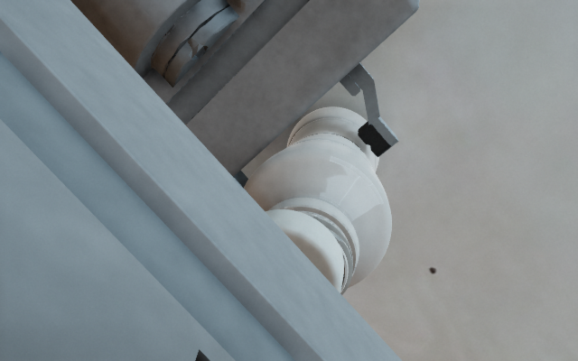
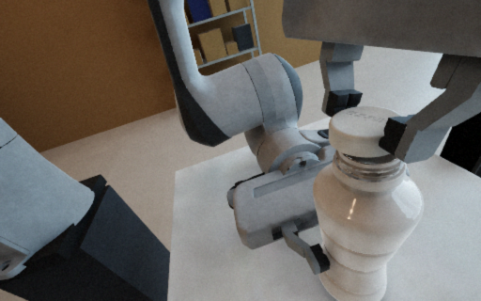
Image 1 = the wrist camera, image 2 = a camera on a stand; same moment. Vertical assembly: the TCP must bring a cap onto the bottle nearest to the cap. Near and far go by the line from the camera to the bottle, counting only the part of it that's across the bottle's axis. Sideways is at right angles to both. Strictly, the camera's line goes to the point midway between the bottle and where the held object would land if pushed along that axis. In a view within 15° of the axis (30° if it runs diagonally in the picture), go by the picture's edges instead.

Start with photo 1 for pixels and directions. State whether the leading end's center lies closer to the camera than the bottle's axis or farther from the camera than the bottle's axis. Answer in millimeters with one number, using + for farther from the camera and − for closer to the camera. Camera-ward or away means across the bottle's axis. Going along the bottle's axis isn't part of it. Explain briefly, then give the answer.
Photo 1: leading end at (285, 263), bottle at (299, 269)
Photo 2: leading end at (362, 138), bottle at (369, 146)
Let g be the gap along the axis, d the offset away from photo 1's camera, and s the offset to the right in photo 1
s ≈ -4.9 mm
In photo 1 it looks -0.9 mm out along the axis: 0.5 g + 0.86 d + 0.03 s = -0.9
In photo 2 it looks 4.8 mm out along the axis: 0.8 g - 0.58 d - 0.14 s = 4.8
Solving: g = 3.2 mm, d = -2.7 mm
Final answer: -2.7
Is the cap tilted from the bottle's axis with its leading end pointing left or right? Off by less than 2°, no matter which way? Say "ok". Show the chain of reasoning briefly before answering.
Leading end at (285, 263)
10 mm back along its center line: (279, 278)
If it were straight, that would be at (280, 278)
The difference has a component of 0.6 px left
At about 3.22 px/mm, that's 0.6 / 3.22 = 0.2 mm
Its tail end leans asin(0.2 / 10) = 1° that way, so its leading end points right
Final answer: ok
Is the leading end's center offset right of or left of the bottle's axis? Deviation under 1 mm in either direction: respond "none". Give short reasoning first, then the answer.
Leading end at (285, 263), bottle at (299, 269)
Gap along the axis ≈ 3.2 mm
Pushed straight on, it lands at (287, 258)
Its miss has a component of 14.4 px left
Scale that way ≈ 2.94 px/mm
Offset = 14.4 / 2.94 = 4.9 mm
Final answer: Left
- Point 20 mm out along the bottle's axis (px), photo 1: (289, 302)
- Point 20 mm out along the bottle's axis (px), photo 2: (374, 117)
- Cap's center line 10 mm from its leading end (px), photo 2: (364, 124)
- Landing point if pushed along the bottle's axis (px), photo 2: (362, 142)
